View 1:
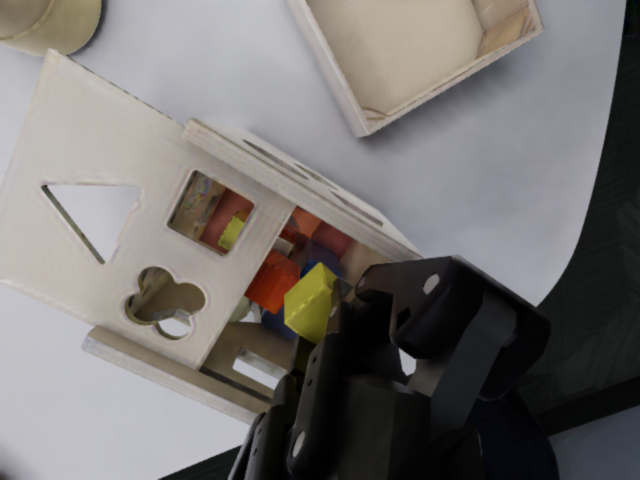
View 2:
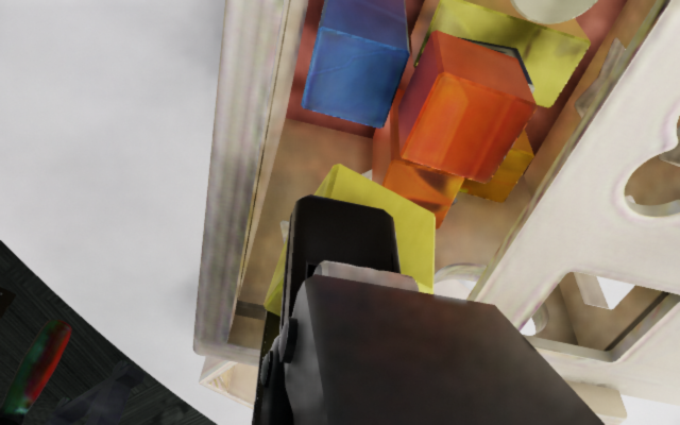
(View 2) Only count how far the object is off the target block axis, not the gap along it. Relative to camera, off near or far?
Far
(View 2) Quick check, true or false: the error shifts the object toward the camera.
False
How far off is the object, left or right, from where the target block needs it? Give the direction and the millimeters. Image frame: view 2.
4 mm right
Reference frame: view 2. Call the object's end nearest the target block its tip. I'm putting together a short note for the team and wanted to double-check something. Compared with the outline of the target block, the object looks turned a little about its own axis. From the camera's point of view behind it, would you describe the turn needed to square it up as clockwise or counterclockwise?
Counterclockwise
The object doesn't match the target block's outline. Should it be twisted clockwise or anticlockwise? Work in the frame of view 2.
anticlockwise
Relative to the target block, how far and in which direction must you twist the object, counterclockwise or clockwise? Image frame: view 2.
Twist it 13° counterclockwise.
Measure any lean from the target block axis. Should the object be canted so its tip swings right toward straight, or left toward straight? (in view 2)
Left
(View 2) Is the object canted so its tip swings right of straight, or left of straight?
Right
